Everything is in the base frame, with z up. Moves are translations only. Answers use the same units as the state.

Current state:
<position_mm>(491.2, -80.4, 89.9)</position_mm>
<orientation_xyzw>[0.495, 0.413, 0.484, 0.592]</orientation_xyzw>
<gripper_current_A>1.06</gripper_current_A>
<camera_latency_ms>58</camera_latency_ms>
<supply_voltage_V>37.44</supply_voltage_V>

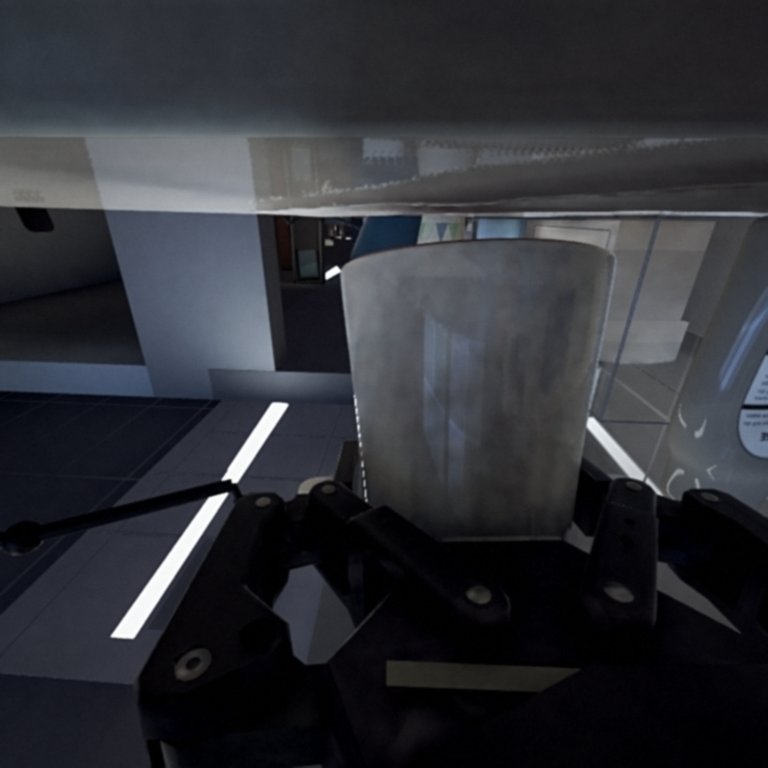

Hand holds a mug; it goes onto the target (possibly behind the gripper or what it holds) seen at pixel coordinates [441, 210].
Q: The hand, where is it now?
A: (491.2, -80.4, 89.9)

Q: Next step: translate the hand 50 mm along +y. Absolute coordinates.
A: (491.2, -30.4, 89.9)
